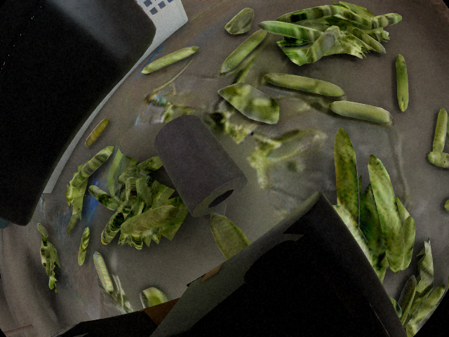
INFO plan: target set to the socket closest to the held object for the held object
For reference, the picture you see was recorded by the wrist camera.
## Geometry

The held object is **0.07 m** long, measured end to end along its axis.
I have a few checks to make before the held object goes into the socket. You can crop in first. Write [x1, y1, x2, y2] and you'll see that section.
[160, 150, 270, 260]
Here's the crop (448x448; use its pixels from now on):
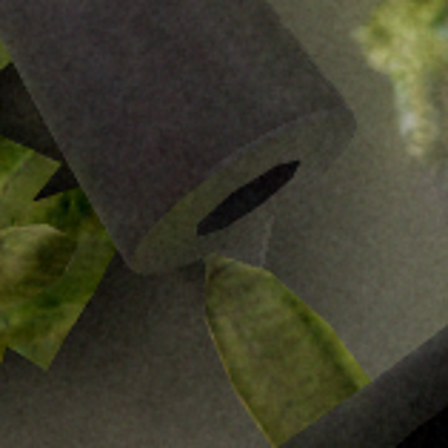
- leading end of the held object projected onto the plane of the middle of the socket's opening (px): [200, 241]
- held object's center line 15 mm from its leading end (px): [286, 366]
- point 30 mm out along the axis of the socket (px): [402, 421]
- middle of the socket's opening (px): [247, 199]
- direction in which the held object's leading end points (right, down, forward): [-0.57, -0.75, 0.34]
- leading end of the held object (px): [212, 260]
